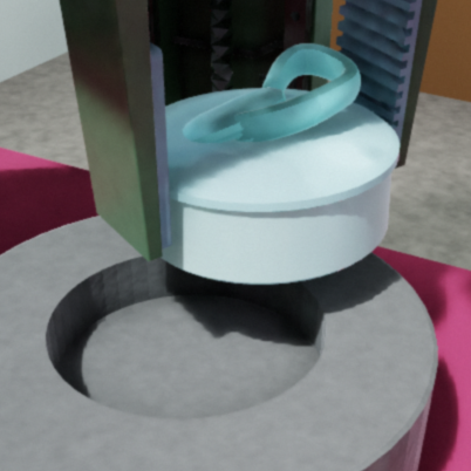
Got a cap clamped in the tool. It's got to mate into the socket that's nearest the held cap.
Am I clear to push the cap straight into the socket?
No. Tilt the cap's top 3 degrees right, pivoting on its lower end. Shift the cap 19.0 mm left and 27.3 mm closer to the camera. Then push it straight in.
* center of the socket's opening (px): (189, 323)
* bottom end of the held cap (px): (265, 219)
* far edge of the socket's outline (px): (193, 250)
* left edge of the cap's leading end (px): (141, 223)
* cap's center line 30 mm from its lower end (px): (262, 108)
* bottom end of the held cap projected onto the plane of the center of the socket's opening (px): (264, 262)
